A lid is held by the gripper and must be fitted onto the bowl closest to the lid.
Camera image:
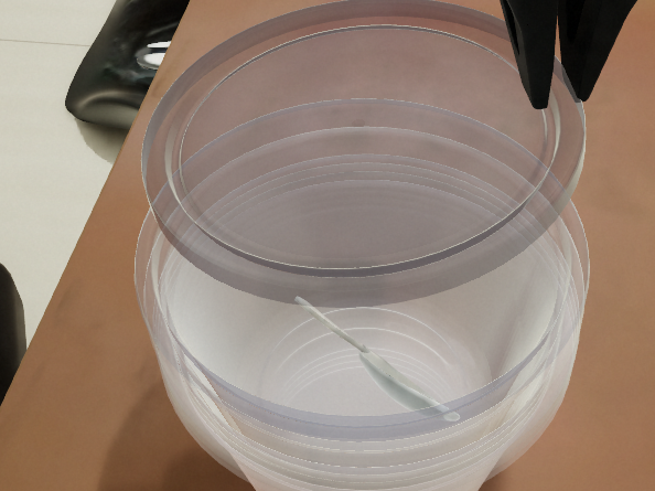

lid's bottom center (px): (360, 140)
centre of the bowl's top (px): (360, 237)
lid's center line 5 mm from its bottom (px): (358, 126)
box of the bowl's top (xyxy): [135, 96, 589, 430]
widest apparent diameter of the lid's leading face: 439 px
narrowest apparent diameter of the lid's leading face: 287 px
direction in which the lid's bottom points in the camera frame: [0.12, 0.67, 0.73]
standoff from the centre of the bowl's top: 6.6 mm
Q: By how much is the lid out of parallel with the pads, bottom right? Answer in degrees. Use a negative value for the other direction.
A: -1
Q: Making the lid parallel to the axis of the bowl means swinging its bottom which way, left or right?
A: left
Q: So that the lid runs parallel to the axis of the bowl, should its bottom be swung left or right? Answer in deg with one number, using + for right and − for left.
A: -5
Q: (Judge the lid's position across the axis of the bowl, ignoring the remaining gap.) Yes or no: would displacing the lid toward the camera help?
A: Yes
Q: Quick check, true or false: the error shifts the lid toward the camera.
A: False
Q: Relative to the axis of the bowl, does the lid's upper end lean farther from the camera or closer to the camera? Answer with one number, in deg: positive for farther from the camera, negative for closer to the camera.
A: 0
